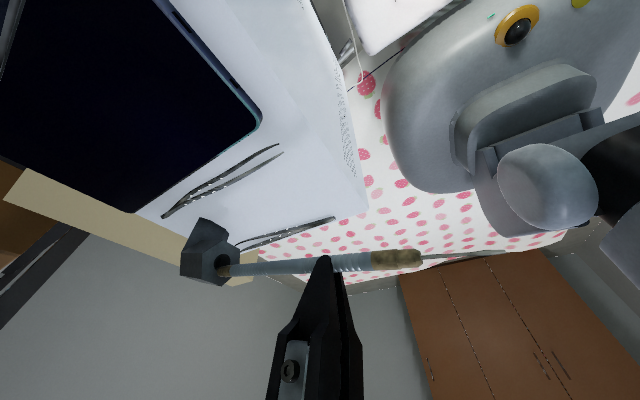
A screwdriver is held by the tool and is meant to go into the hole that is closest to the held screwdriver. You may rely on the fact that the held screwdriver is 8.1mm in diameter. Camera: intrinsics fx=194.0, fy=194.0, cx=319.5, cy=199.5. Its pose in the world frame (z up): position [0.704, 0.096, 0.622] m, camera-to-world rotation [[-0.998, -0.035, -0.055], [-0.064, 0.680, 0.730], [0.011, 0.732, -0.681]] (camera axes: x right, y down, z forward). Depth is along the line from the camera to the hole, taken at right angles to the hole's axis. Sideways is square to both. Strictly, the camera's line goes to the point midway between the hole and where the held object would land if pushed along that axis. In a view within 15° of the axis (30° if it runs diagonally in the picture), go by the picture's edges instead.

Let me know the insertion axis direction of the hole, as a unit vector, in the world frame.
[0.79, 0.55, -0.29]
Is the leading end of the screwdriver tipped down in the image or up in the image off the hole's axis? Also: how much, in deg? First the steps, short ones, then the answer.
Leading end at (220,271)
50 mm back along its center line: (264,268)
If it were straight, that would be at (264,277)
The difference has a component of 8.6 px up in the image
At about 1.74 px/mm, that's 8.6 / 1.74 = 4.9 mm
Its rear end leans asin(4.9 / 50) = 6° that way, so its leading end points down in the image
Answer: Down, 6°
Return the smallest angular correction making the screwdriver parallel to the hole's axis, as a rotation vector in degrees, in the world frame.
[-4, 4, -2]
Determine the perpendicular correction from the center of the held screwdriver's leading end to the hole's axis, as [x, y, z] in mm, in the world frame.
[-0.6, -2.2, -6.1]
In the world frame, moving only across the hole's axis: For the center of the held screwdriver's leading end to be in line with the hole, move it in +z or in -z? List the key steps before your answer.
Move down in the image ≈ -6.5 mm, along [0.08, 0.37, 0.93]
Move away from the camera ≈ 0.2 mm, along [-0.61, 0.75, -0.24]
z: -6.5 × 0.93 + 0.2 × -0.24 = -6.1 mm
Answer: -z
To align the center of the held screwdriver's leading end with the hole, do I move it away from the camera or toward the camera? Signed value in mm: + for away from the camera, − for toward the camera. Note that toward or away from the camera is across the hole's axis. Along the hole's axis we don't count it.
0.2
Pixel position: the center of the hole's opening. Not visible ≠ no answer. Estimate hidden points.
(222,262)
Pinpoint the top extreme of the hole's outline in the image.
(224,253)
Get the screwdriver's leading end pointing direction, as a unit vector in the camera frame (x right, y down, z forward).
[-0.82, 0.23, 0.53]
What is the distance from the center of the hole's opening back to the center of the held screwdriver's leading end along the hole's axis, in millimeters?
1.4 mm
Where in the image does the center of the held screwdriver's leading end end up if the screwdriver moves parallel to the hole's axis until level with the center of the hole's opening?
(219,271)
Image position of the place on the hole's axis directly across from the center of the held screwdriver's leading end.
(223,262)
